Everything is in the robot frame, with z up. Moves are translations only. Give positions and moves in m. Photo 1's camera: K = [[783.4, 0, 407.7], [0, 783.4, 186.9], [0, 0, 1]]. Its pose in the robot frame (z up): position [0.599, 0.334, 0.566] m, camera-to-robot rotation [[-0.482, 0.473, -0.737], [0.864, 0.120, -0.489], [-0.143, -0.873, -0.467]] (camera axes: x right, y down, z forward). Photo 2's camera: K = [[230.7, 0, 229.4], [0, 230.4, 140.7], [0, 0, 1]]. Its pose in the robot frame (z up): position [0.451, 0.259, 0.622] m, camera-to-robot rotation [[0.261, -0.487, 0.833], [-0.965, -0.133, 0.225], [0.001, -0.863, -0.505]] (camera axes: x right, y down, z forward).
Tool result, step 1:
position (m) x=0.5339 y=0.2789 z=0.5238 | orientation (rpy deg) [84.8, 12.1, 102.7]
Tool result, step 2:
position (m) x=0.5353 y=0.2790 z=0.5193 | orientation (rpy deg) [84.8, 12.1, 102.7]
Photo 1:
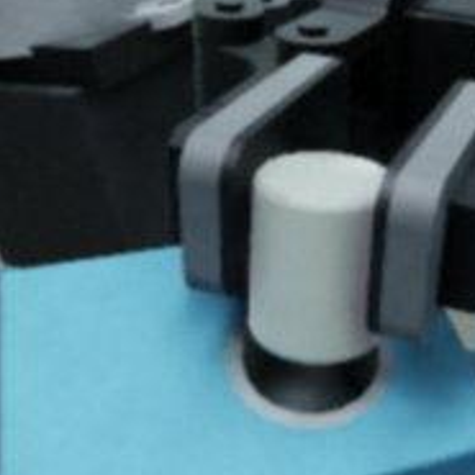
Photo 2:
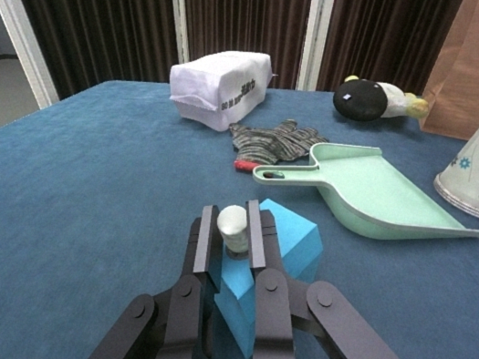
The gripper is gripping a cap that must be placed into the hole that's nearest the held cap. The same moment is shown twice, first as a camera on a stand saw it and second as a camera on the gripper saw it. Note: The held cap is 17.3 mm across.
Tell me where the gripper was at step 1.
x=0.5339 y=0.2789 z=0.5238

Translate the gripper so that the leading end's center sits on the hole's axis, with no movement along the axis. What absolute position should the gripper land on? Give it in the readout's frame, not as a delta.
x=0.5357 y=0.2789 z=0.5193
